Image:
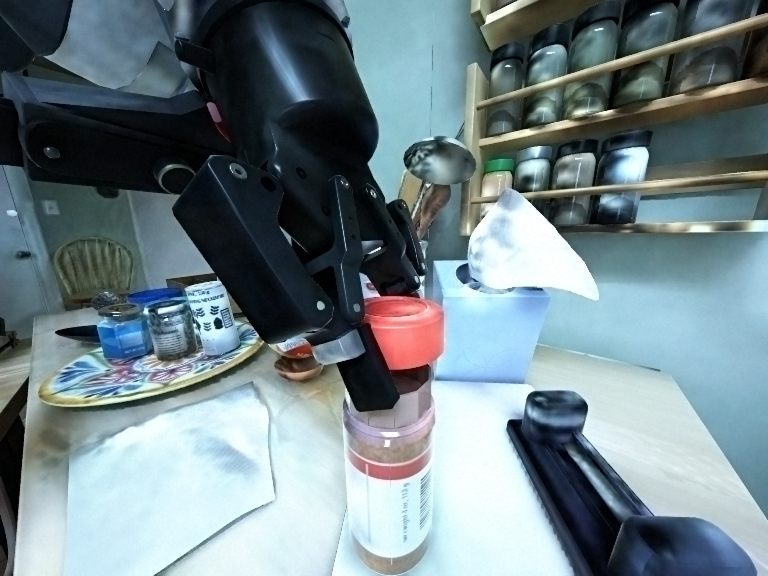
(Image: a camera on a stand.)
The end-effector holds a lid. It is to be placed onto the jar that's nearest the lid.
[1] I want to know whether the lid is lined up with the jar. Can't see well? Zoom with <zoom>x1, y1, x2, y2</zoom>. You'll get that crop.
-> <zoom>270, 280, 450, 460</zoom>
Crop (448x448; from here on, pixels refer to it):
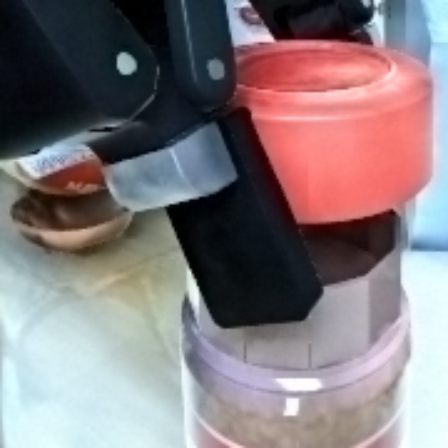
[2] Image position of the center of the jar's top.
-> (294, 224)
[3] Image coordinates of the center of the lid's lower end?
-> (304, 156)
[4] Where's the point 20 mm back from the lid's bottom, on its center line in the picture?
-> (304, 68)
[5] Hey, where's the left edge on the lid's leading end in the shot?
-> (178, 156)
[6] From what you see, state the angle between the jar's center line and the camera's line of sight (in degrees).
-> 59 degrees
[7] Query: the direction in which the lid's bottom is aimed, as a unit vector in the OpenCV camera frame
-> [0.01, 0.98, 0.22]
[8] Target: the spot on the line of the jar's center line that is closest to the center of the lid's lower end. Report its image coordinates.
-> (293, 156)
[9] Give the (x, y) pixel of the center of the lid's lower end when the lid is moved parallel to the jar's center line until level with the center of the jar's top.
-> (305, 224)
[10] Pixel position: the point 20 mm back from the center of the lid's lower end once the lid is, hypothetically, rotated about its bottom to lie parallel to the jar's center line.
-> (303, 68)
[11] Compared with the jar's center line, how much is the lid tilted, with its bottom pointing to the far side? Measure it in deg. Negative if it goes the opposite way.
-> -1
